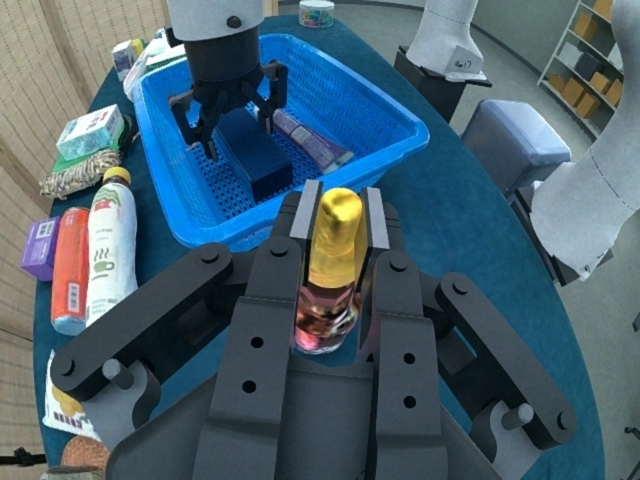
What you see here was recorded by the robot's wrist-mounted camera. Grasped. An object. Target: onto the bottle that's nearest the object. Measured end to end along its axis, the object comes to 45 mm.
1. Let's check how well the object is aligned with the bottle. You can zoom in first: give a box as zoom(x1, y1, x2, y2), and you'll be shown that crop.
zoom(250, 220, 390, 360)
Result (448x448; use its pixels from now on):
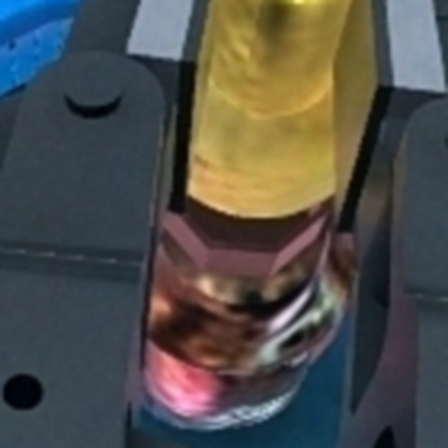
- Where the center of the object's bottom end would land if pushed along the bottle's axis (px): (250, 147)
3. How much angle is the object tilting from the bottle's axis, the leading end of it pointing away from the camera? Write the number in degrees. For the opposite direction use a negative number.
0
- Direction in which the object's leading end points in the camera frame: [-0.06, 0.48, 0.87]
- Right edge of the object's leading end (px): (365, 137)
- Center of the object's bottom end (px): (257, 115)
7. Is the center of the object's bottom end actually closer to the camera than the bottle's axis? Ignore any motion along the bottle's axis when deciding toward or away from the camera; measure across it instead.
No
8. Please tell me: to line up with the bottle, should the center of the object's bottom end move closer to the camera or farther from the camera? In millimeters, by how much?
5 mm closer
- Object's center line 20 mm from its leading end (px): (270, 53)
